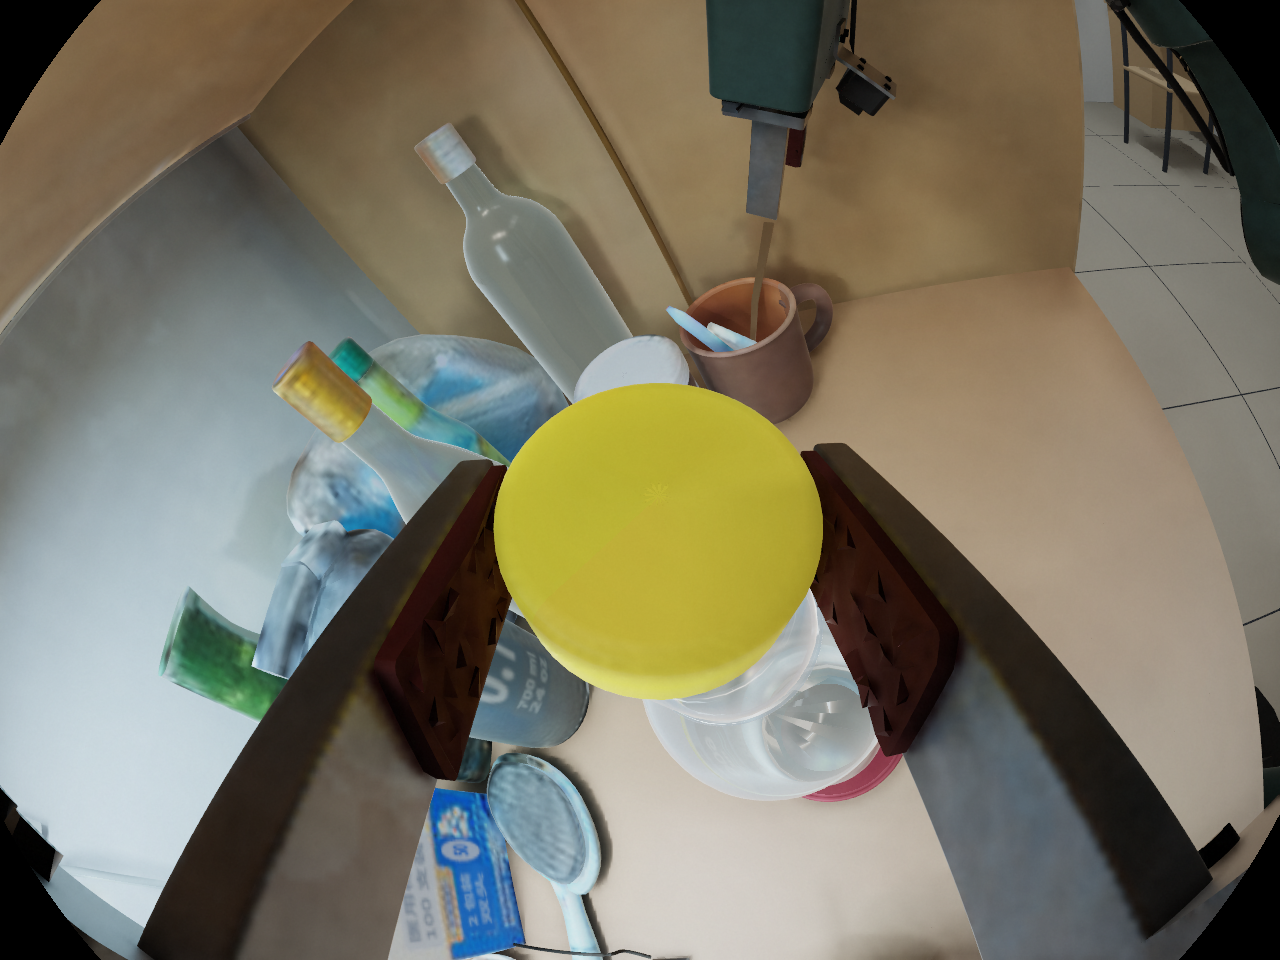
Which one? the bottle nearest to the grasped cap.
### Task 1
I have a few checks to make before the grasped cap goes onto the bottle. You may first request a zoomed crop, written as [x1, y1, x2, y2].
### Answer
[380, 410, 810, 840]
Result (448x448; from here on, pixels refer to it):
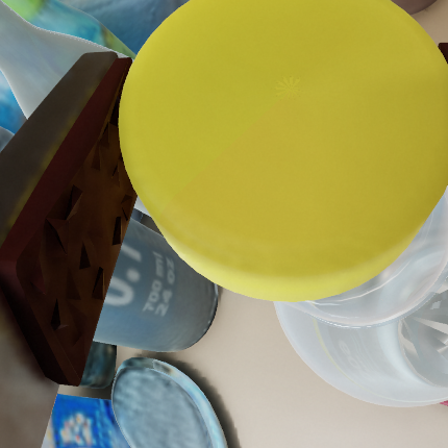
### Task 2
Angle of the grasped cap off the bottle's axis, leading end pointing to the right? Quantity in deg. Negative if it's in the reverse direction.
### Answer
-24
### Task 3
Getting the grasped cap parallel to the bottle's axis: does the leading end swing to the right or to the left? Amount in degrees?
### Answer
Right, 24 degrees
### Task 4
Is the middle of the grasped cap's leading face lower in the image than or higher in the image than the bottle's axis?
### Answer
Higher
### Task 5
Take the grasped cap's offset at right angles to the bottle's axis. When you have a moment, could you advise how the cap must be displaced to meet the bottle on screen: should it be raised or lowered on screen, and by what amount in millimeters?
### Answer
Lowered, 1 mm
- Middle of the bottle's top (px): (333,202)
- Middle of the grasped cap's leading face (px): (289,156)
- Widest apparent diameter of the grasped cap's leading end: 289 px
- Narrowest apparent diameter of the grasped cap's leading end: 262 px
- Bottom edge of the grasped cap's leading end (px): (292,303)
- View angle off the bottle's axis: 28 degrees
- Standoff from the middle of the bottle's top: 17 mm
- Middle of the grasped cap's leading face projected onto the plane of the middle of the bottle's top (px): (331,198)
